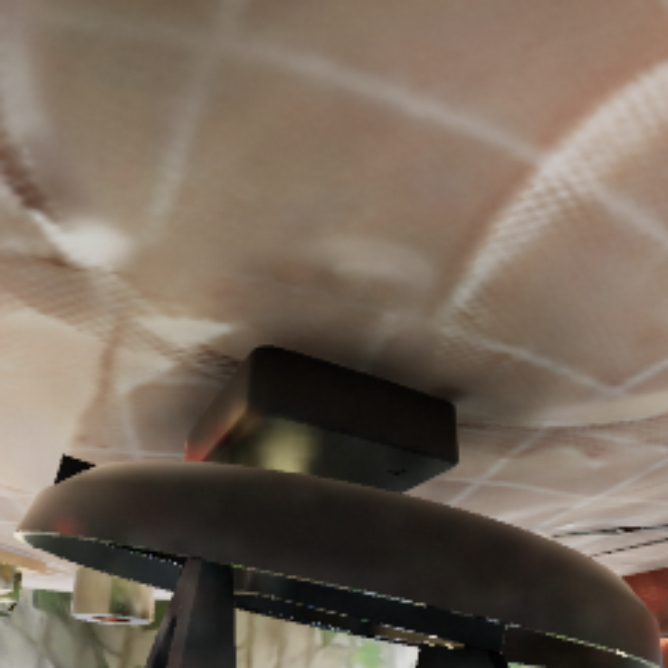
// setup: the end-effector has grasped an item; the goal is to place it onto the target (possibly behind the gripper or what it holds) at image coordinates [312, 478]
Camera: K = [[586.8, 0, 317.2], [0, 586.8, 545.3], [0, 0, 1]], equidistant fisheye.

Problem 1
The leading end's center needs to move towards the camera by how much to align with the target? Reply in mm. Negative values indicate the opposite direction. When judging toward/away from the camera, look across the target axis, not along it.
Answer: 2.3
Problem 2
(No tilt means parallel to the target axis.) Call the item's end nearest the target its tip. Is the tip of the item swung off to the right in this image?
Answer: Yes.
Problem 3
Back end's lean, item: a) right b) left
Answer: b
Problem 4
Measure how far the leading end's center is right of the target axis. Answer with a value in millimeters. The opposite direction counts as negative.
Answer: 5.5
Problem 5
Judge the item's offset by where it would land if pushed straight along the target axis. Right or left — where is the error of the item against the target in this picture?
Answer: Right
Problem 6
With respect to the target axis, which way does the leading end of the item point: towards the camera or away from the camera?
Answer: Towards
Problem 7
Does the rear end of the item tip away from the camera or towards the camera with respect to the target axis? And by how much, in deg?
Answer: Away, 5°
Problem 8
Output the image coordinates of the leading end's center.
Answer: (337, 554)
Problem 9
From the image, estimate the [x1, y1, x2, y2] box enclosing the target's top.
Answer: [176, 407, 469, 522]
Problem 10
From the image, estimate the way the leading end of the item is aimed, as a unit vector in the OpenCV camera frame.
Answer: [0.21, -0.96, 0.17]
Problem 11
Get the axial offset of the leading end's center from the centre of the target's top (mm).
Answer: 15.8 mm
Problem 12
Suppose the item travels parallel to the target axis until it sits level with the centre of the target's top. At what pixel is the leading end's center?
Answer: (338, 482)
